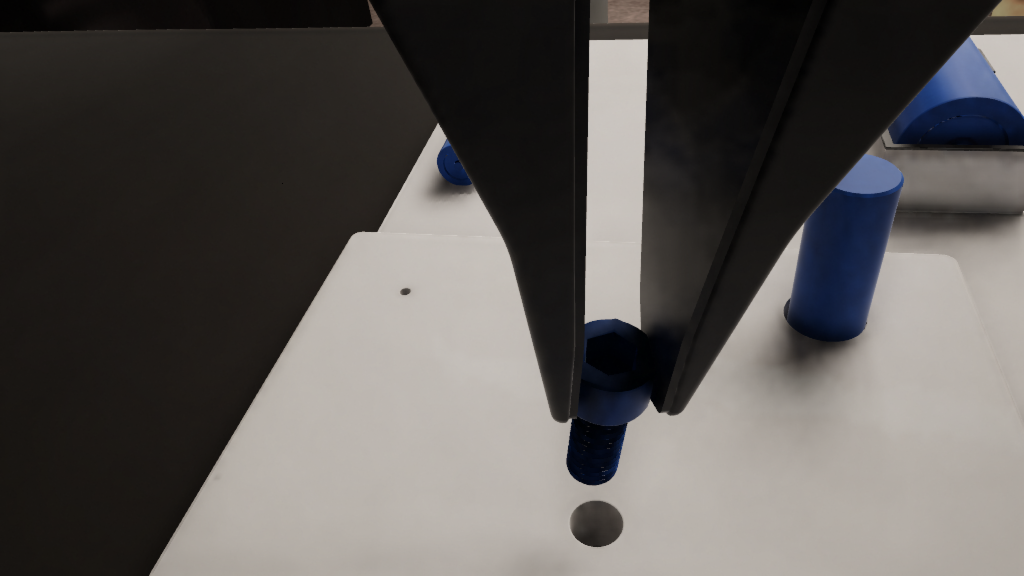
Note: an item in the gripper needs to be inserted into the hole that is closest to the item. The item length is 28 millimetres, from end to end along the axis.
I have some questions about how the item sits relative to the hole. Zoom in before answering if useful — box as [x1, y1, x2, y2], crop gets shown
[450, 276, 750, 576]
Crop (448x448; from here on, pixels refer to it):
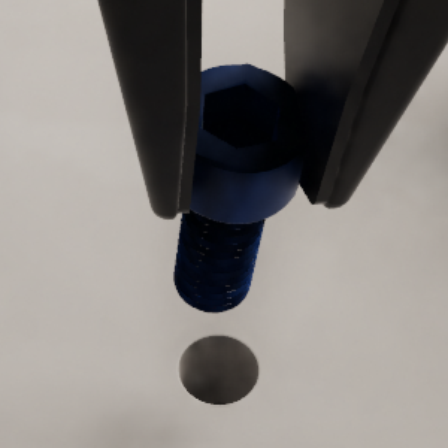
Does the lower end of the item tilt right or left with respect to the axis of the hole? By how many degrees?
left, 7 degrees
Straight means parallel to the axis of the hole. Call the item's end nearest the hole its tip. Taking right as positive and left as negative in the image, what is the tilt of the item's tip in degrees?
-7°
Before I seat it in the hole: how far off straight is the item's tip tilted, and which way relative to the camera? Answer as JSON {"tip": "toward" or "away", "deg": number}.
{"tip": "away", "deg": 7}
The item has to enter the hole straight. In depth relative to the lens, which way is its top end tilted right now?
Toward the lens
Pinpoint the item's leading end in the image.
[211, 281]
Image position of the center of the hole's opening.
[218, 368]
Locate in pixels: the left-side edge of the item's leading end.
[173, 279]
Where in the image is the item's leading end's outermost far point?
[210, 248]
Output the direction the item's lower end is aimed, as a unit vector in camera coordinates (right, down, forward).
[-0.02, 0.69, 0.72]
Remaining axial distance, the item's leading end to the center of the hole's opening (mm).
15.9 mm
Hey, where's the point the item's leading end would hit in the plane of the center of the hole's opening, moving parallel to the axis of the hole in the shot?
[214, 368]
